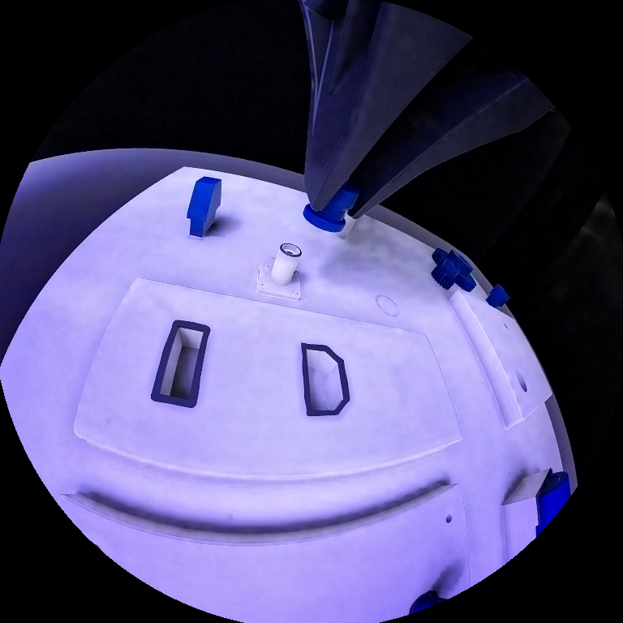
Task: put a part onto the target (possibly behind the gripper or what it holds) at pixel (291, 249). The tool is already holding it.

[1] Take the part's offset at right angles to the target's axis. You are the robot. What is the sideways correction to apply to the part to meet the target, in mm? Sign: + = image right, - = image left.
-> -6.3 mm
